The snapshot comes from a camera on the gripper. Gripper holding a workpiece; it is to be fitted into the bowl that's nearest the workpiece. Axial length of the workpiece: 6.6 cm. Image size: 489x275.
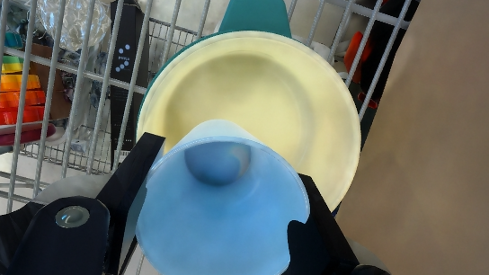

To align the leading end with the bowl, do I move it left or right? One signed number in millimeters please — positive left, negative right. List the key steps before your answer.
Leading end at (217, 153), bowl at (248, 151)
Gap along the axis ≈ 2.1 mm
Pushed straight in, it lands at (217, 152)
Its miss has a component of 30.3 px left
Scale that way ≈ 1.81 px/mm
Offset = 30.3 / 1.81 = 16.7 mm
So: -16.7
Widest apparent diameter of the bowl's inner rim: 216 px
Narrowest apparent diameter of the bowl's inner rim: 208 px
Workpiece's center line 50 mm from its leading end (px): (220, 196)
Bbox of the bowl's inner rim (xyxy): [141, 37, 356, 246]
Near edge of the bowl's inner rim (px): (220, 40)
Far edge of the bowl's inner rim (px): (272, 243)
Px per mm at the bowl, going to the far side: 1.7
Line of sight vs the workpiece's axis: 17°
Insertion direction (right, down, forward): [-0.01, -0.22, 0.98]
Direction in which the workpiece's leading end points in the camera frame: [-0.01, -0.22, 0.97]
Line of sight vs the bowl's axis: 18°
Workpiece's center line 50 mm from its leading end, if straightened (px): (219, 195)
